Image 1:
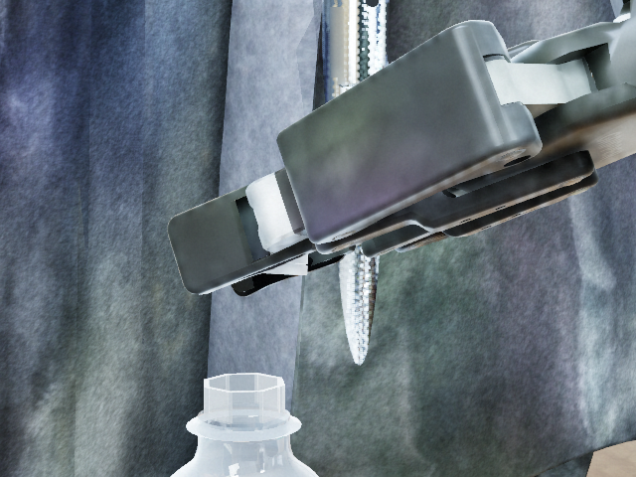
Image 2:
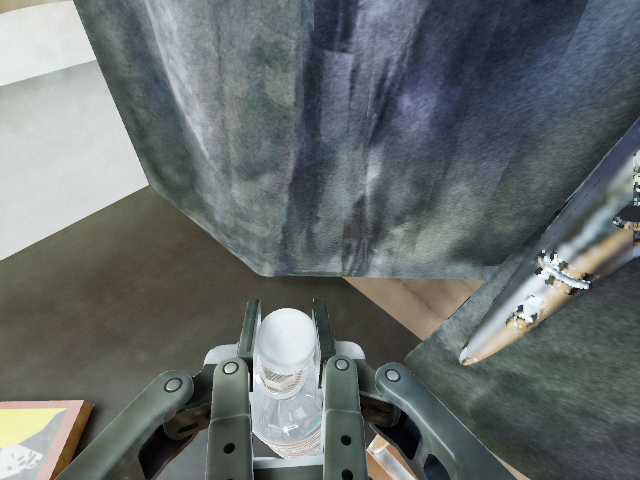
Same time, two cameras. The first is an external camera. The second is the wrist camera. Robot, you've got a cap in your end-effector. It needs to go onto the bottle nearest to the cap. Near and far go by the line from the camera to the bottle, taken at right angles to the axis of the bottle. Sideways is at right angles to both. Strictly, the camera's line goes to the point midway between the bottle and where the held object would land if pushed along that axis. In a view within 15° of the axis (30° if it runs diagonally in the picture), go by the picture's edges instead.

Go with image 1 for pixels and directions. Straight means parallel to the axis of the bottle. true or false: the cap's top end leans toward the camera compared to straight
false
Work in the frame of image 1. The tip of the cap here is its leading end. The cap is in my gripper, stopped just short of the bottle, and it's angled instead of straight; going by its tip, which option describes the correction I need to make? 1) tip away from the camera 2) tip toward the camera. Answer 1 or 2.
1
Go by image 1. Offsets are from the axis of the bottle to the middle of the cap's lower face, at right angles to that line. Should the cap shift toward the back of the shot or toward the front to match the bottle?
Toward the front
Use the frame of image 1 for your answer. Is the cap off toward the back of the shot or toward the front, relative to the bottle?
Toward the back
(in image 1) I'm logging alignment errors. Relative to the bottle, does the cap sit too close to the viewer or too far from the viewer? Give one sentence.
It sits too far from the viewer.
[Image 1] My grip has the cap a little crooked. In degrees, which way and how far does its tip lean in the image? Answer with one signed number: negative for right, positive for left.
3.6°
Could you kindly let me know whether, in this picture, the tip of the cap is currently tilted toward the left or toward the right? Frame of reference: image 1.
The tip is tilted toward the left.
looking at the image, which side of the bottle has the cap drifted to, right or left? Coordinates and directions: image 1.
right
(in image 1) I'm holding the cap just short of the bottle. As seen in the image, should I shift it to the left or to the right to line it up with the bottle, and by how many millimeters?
To the left, 3.2 mm
